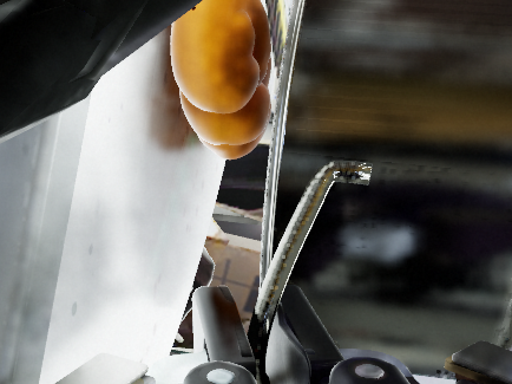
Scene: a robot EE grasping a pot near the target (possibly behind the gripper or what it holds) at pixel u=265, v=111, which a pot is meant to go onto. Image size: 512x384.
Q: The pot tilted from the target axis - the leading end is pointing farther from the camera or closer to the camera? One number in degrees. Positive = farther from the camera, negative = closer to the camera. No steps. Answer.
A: 1.0
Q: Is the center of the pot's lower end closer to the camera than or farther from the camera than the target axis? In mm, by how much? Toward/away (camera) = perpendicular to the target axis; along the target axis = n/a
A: Unclear from this view: probably between 11.0 mm closer and 0.0 mm. A closer look or another angle would help.
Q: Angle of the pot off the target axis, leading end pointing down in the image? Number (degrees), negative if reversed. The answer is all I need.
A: 0.2
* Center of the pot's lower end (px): (305, 144)
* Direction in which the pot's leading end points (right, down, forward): [-0.95, -0.14, 0.29]
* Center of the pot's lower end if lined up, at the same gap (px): (310, 115)
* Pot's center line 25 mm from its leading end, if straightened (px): (395, 153)
